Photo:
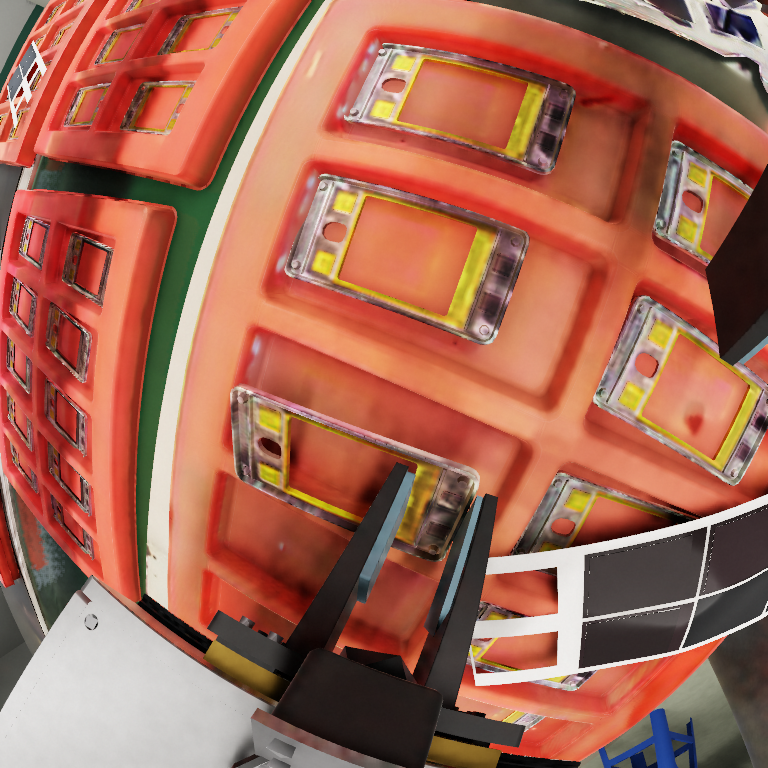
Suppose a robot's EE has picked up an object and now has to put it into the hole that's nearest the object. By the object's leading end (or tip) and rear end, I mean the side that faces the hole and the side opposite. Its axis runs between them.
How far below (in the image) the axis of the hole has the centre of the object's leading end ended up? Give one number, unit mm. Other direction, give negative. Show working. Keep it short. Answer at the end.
Leading end at (340, 473), hole at (359, 451)
Gap along the axis ≈ 15.1 mm
Pushed straight in, it lands at (354, 460)
Its miss has a component of 9.2 px toward the bottom of the picture
Scale that way ≈ 2.29 px/mm
Offset = 9.2 / 2.29 = 4.0 mm
Answer: 4.0
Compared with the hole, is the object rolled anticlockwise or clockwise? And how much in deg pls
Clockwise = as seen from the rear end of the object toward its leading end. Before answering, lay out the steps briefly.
Across its leading end, its midline runs from (238, 429) to (462, 518)
Matched to the hole, that would run from (238, 421) to (458, 525)
So it's rolled about 5° anticlockwise
Answer: anticlockwise, 5 degrees
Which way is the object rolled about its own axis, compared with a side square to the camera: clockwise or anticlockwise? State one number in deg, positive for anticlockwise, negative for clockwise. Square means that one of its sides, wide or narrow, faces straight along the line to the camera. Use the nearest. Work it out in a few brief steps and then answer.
Across its leading end, its midline runs from (238, 429) to (462, 518)
Square to the camera, that would run from (242, 400) to (443, 541)
So it's rolled about 19° anticlockwise
Answer: 19
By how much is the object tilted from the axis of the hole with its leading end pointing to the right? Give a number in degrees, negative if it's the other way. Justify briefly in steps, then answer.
Leading end at (340, 473)
10 mm back along its center line: (329, 490)
If it were straight, that would be at (330, 484)
The difference has a component of 2.2 px to the left
At about 2.62 px/mm, that's 2.2 / 2.62 = 0.8 mm
Its rear end leans asin(0.8 / 10) = 5° that way, so its leading end points to the right
Answer: 5
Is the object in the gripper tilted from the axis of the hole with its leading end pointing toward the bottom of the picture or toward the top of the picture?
up
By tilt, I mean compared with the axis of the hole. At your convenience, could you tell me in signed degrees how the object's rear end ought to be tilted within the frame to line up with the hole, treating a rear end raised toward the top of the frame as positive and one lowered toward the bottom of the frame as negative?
+15°
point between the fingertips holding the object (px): (437, 505)
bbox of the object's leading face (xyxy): [236, 378, 485, 556]
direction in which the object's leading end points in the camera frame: [0.33, -0.41, 0.85]
